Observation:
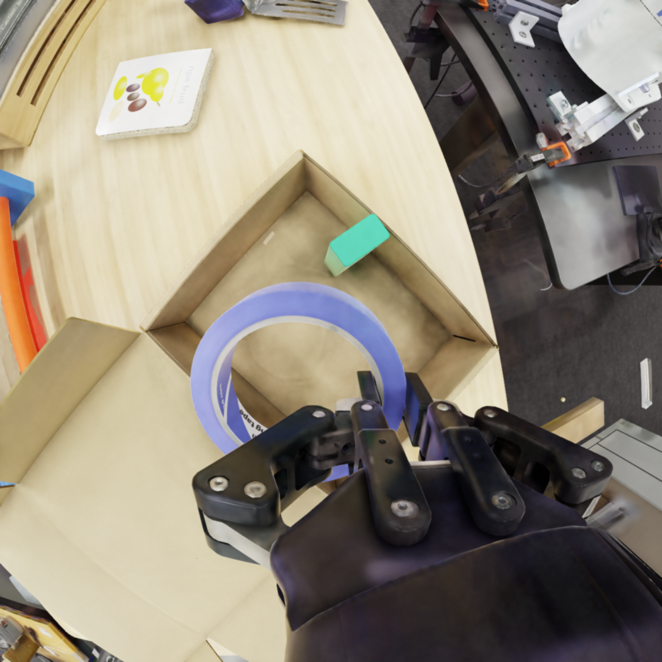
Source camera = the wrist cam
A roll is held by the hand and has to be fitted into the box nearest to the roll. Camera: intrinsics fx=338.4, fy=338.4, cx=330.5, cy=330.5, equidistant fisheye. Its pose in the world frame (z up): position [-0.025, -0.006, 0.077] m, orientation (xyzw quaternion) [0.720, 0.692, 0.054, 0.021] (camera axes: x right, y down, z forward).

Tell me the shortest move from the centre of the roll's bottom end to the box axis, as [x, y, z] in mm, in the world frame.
[-18.8, 12.1, 0.0]
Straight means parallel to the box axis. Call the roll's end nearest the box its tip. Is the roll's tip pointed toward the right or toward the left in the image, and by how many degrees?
Toward the right, 3°
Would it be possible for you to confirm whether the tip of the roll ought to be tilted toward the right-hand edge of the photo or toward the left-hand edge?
It ought to be tilted toward the left-hand edge.
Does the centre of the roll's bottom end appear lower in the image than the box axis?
yes
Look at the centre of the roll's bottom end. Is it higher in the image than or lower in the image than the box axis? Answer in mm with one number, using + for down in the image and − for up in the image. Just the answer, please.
19.2
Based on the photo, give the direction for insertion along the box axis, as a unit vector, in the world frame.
[0.00, 0.00, -1.00]
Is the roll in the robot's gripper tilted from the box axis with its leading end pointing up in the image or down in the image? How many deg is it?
11° up
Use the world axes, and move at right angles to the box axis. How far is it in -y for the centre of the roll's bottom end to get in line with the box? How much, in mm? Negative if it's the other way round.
-12.1
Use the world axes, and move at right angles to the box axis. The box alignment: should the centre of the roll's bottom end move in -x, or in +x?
-x
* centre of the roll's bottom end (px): [300, 378]
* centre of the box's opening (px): [321, 338]
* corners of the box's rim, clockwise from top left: [305, 154], [494, 344], [337, 501], [144, 331]
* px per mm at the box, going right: 1.8
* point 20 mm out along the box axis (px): [322, 343]
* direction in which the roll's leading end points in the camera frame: [0.00, -0.29, 0.96]
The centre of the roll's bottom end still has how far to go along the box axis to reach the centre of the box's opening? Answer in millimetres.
Hard to tell when looking along the axis: probably 6 to 26 mm. A side view would help.
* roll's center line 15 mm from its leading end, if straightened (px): [299, 386]
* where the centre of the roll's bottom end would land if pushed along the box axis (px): [301, 371]
